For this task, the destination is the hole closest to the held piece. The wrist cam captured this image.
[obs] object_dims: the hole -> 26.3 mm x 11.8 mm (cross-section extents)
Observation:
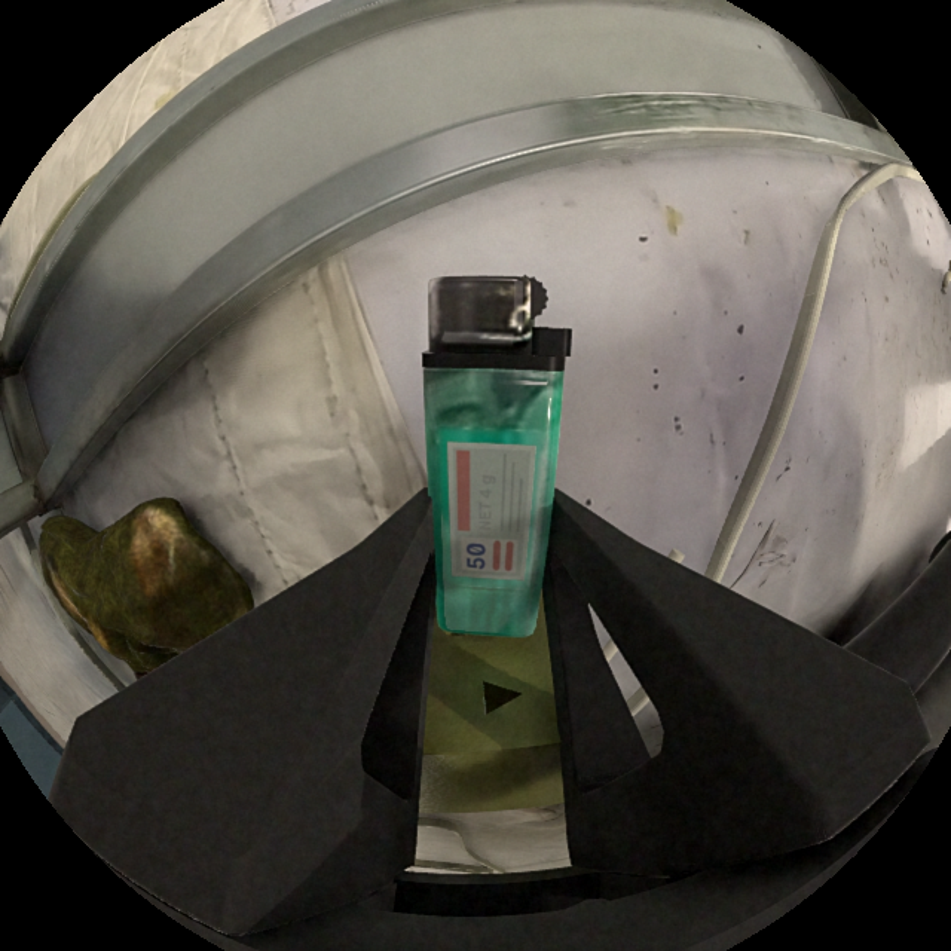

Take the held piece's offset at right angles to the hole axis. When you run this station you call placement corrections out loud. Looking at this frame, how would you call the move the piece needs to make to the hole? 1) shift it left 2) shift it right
2
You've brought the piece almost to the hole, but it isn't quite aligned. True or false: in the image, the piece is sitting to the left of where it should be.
True
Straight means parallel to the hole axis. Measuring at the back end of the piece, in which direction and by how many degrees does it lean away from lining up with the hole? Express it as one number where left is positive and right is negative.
-4°
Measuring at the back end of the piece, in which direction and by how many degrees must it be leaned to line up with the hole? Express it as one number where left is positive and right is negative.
+4°
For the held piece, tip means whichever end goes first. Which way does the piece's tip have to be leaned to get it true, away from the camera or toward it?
Toward
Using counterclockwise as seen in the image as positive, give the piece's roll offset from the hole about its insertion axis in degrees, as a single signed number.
-8
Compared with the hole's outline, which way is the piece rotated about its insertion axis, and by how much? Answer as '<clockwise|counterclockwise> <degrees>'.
clockwise 8
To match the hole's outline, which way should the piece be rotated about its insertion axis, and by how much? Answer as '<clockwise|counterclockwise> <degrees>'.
counterclockwise 8
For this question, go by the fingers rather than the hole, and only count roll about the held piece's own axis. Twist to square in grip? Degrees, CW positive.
-7°
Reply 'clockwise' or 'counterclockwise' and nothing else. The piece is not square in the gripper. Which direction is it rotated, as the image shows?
clockwise
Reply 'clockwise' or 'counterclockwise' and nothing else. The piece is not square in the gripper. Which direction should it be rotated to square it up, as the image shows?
counterclockwise
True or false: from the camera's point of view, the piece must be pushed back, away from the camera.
True
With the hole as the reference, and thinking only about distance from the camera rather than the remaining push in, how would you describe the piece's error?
Closer to the camera than the target
